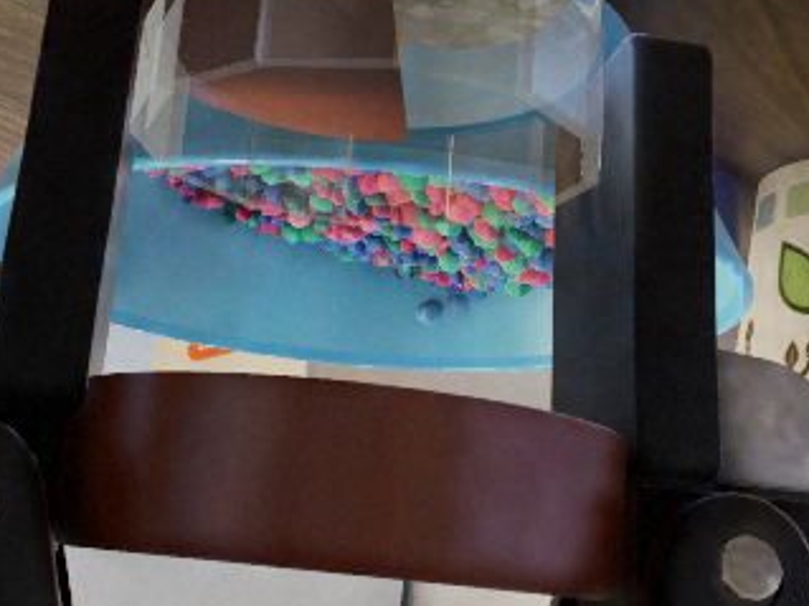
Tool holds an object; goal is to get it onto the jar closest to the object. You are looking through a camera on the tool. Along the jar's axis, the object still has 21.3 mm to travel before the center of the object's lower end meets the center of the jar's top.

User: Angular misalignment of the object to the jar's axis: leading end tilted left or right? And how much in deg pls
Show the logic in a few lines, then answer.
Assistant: Leading end at (345, 418)
10 mm back along its center line: (333, 543)
If it were straight, that would be at (334, 543)
The difference has a component of 1.3 px left
At about 12.63 px/mm, that's 1.3 / 12.63 = 0.1 mm
Its tail end leans asin(0.1 / 10) = 1° that way, so its leading end points right
=> 1° right
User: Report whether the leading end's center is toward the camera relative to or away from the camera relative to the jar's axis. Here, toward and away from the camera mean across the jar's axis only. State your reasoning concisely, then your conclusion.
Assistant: Leading end at (345, 418), jar at (367, 156)
Gap along the axis ≈ 21.3 mm
Pushed straight on, it lands at (366, 170)
Its miss has a component of 13.9 px away from the camera
Scale that way ≈ 4.09 px/mm
Offset = 13.9 / 4.09 = 3.4 mm
=> Away
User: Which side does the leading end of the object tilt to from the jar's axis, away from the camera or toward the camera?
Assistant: Toward
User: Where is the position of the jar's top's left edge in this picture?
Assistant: (132, 136)
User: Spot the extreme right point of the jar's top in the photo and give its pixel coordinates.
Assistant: (601, 176)
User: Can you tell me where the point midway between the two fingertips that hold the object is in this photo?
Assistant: (375, 24)
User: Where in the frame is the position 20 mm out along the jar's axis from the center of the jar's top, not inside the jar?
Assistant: (346, 395)
